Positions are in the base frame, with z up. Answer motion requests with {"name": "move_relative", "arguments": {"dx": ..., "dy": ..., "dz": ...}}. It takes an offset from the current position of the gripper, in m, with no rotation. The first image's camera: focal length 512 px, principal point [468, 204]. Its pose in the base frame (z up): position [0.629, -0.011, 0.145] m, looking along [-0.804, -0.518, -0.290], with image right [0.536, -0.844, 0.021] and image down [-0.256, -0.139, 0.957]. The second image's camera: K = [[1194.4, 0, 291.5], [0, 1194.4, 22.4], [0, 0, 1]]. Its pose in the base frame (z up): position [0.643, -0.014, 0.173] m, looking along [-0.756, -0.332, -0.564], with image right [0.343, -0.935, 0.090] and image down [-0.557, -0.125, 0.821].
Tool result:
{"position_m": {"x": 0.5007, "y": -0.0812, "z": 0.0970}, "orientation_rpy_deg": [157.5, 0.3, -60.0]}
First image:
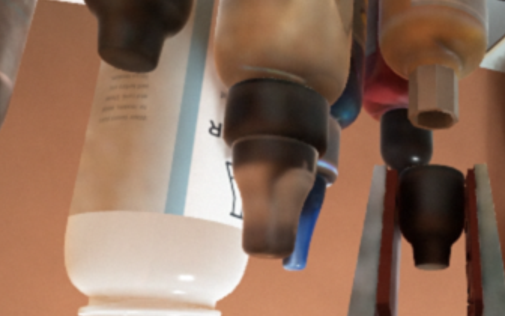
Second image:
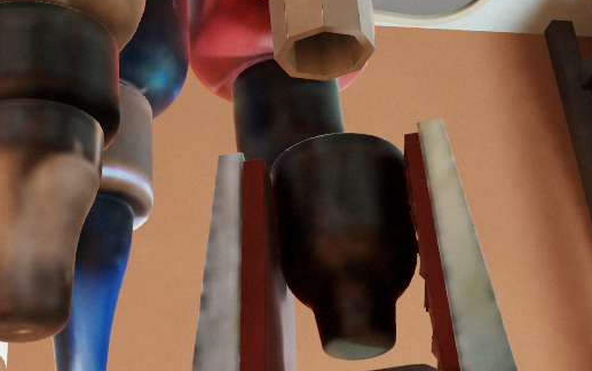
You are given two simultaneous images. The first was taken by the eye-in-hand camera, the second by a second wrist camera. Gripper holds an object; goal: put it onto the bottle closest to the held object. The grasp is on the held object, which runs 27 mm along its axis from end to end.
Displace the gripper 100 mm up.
{"name": "move_relative", "arguments": {"dx": 0.0000, "dy": 0.0000, "dz": 0.1000}}

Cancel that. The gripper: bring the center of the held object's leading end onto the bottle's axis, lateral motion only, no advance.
{"name": "move_relative", "arguments": {"dx": 0.0045, "dy": 0.0019, "dz": 0.0000}}
